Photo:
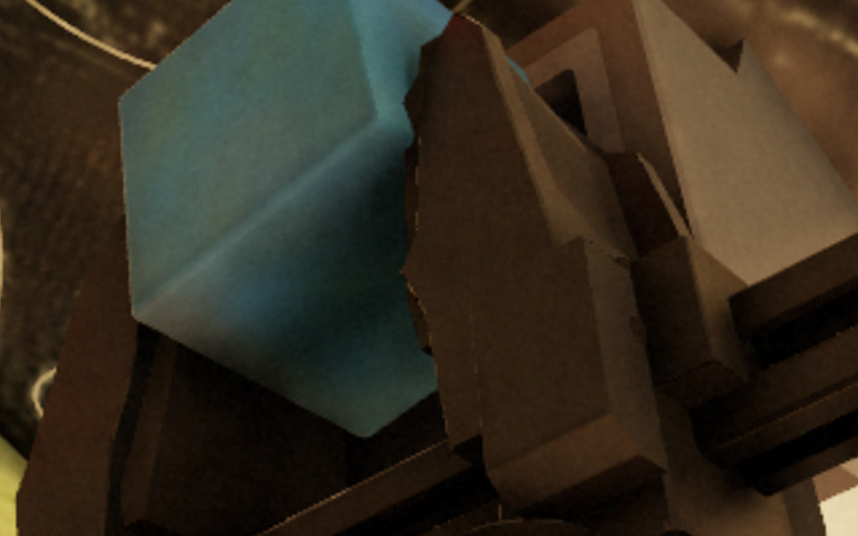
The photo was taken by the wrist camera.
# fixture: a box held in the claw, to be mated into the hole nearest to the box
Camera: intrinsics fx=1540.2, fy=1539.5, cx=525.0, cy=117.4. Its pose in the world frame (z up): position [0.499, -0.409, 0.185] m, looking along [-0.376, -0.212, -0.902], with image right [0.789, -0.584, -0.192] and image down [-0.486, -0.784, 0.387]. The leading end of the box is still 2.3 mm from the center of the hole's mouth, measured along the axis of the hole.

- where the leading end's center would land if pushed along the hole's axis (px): (465, 260)

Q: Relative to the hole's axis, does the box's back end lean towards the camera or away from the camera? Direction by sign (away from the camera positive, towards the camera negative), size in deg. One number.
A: 0.4

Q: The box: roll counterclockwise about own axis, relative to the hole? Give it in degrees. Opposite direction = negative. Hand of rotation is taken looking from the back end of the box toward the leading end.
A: 8.0

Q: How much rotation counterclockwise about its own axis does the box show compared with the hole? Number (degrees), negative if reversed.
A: 8.0
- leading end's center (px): (451, 251)
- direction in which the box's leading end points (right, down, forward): [0.61, 0.48, 0.63]

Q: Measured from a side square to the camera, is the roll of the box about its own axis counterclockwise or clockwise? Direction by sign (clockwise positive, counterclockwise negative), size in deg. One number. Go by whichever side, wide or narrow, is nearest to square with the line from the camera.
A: 28.9
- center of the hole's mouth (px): (468, 255)
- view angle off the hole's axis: 48.9°

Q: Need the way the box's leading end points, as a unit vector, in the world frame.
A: [0.01, -0.86, -0.50]
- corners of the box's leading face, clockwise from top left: (323, 232), (529, 71), (606, 273), (366, 446)

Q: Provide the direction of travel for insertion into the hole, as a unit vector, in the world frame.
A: [0.00, -0.86, -0.51]

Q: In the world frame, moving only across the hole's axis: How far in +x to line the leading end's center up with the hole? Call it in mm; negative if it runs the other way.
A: 0
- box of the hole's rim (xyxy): [341, 64, 625, 457]

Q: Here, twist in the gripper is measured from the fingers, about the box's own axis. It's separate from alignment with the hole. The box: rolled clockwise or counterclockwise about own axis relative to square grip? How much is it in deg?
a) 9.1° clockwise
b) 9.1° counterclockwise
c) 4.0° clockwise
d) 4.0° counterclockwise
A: b
